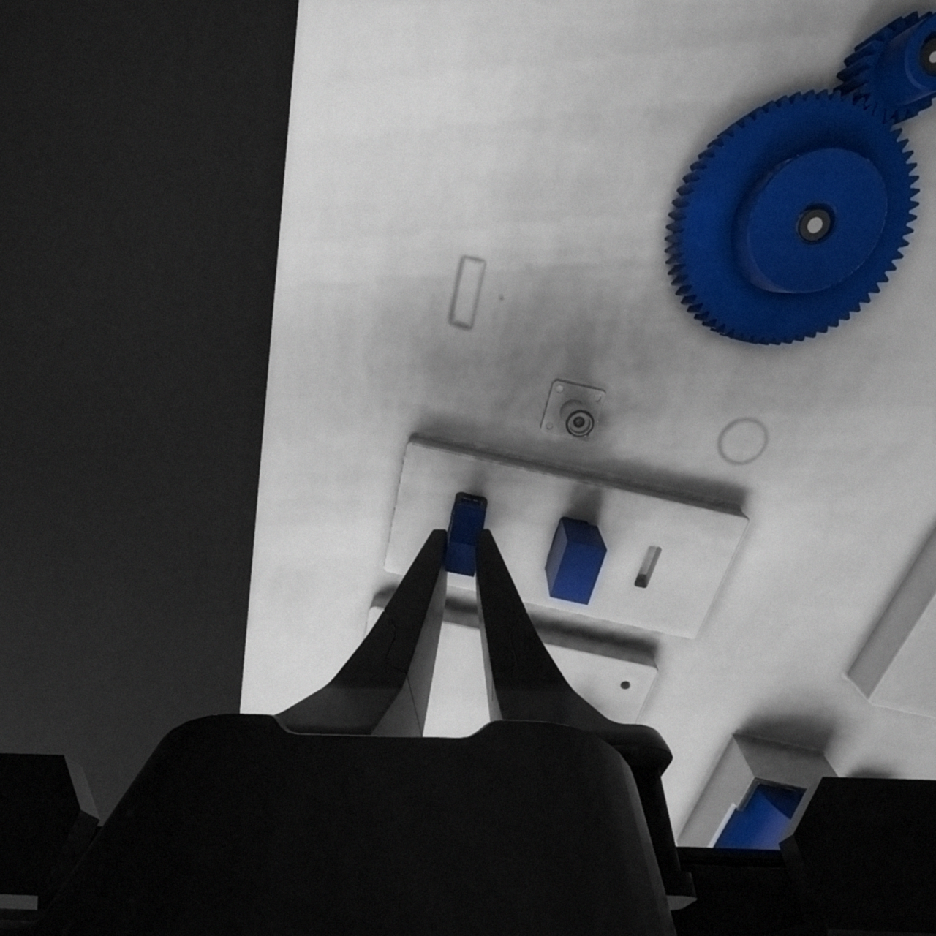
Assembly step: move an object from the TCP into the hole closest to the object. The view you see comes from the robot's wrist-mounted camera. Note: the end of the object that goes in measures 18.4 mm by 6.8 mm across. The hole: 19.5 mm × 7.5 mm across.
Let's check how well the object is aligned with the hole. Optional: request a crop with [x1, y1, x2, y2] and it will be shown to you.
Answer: [410, 450, 550, 590]
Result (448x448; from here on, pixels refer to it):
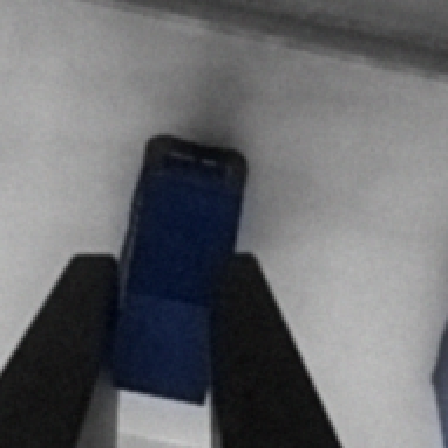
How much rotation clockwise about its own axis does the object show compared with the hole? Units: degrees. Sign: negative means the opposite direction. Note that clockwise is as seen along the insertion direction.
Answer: -2
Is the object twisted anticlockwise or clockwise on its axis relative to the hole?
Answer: Anticlockwise
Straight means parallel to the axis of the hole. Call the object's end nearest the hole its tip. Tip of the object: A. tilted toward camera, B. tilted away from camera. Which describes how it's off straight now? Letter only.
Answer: B
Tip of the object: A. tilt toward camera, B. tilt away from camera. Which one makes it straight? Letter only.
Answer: A
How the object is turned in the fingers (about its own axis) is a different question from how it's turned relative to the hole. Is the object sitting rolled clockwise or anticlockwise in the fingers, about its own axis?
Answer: Clockwise
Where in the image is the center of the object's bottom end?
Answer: (179, 240)
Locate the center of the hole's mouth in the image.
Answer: (177, 239)
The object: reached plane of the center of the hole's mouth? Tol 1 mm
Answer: Yes
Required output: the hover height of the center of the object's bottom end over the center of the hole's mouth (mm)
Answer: 0.8
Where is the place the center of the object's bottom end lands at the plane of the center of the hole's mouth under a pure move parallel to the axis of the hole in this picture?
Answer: (180, 237)
